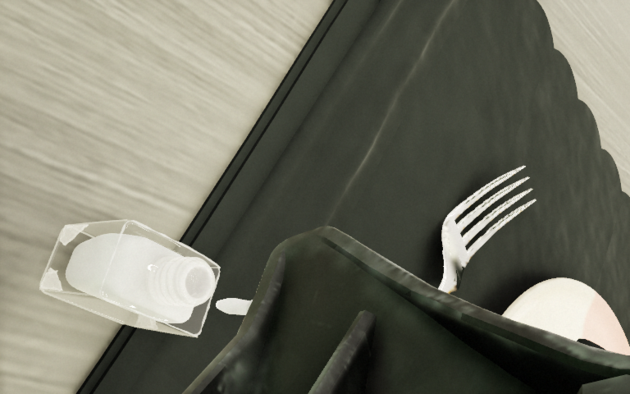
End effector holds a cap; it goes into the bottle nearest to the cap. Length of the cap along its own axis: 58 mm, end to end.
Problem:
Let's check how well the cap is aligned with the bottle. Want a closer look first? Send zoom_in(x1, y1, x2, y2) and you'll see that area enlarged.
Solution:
zoom_in(150, 240, 280, 370)
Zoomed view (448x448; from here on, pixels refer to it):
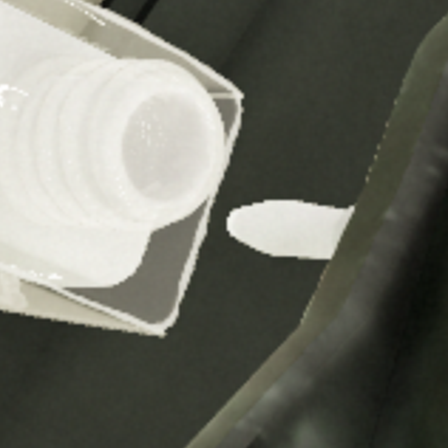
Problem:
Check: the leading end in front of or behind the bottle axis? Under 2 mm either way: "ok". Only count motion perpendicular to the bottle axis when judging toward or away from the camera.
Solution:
behind
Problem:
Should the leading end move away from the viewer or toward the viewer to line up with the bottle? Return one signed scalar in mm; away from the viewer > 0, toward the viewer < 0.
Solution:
-4
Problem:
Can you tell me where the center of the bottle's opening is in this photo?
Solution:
(167, 147)
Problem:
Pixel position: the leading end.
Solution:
(240, 222)
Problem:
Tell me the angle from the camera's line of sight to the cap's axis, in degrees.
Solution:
38.8°
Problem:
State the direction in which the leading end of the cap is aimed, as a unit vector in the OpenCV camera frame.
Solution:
[-0.71, 0.02, 0.70]
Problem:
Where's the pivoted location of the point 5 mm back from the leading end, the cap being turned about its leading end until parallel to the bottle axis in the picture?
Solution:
(289, 226)
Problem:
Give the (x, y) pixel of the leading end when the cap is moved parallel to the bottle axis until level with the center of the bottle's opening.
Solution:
(212, 220)
